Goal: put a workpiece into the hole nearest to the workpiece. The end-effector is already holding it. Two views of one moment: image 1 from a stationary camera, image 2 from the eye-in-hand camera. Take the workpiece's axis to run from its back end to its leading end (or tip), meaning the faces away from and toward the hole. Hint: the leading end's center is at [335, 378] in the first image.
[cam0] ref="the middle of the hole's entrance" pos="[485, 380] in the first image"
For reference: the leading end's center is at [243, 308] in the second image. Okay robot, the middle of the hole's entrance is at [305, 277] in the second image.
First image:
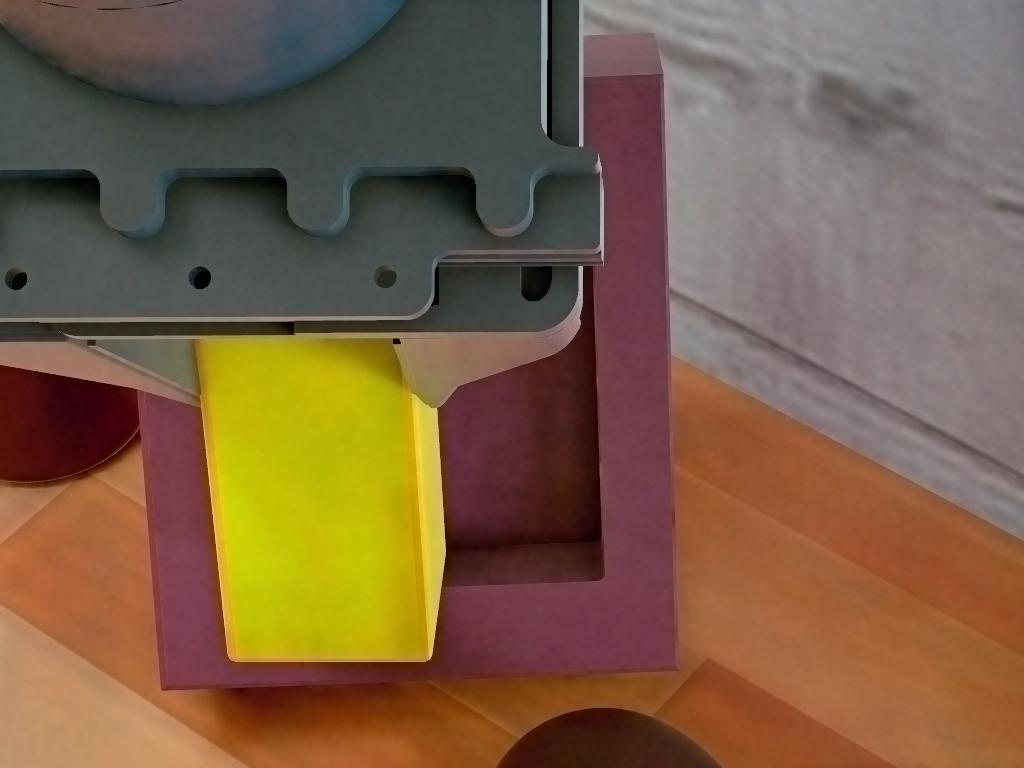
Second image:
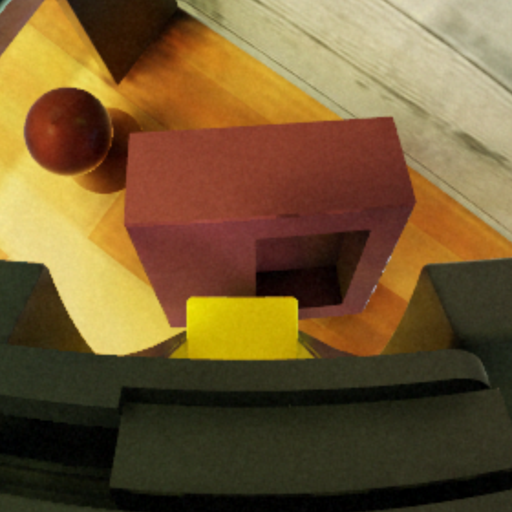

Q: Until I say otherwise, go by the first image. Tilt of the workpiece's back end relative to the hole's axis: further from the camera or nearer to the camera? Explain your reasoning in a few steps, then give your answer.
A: If it were straight, the workpiece would be seen about 18° from end-on
It's seen about 32° from end-on
Its back end leans 32 - 18 = 14° further from the camera, so its leading end points nearer to the camera
=> Further
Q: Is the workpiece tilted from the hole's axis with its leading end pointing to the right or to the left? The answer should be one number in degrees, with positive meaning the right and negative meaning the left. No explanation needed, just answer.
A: 2
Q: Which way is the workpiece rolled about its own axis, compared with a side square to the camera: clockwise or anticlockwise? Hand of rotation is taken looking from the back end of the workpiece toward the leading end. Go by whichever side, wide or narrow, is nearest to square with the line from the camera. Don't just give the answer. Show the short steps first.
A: Across its leading end, its midline runs from [235, 379] to [436, 378]
Square to the camera, that would run from [235, 358] to [434, 398]
So it's rolled about 14° anticlockwise
=> Anticlockwise
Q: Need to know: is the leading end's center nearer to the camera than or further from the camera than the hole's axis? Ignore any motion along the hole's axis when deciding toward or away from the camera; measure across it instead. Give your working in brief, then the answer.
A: The first image: leading end at [335, 378], hole at [485, 380]
The second image: leading end at [243, 308], hole at [305, 277]
Let g be the gap along the axis, d the offset away from the first image's camera, and s the offset to the right in the first image
s ≈ -21.5 mm
In the first image it looks 0.1 mm out along the axis: 0.3 g + 0.95 d + 0.07 s = 0.1
In the second image it looks 7.3 mm out along the axis: 0.93 g + 0.36 d + 0.09 s = 7.3
Solving: g = 10.6 mm, d = -1.6 mm
=> Nearer
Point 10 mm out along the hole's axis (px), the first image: [485, 401]
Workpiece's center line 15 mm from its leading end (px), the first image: [324, 434]
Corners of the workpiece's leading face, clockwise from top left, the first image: [216, 192], [424, 190], [447, 553], [252, 553]
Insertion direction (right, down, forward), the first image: [0.00, -0.30, 0.95]
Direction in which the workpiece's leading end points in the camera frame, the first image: [0.06, -0.51, 0.86]
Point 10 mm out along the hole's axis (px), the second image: [309, 305]
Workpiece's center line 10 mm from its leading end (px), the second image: [243, 339]
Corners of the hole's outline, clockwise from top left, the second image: [255, 239], [371, 229], [342, 304], [255, 312]
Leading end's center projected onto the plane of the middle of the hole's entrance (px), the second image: [241, 277]
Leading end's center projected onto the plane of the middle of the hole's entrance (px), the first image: [339, 356]
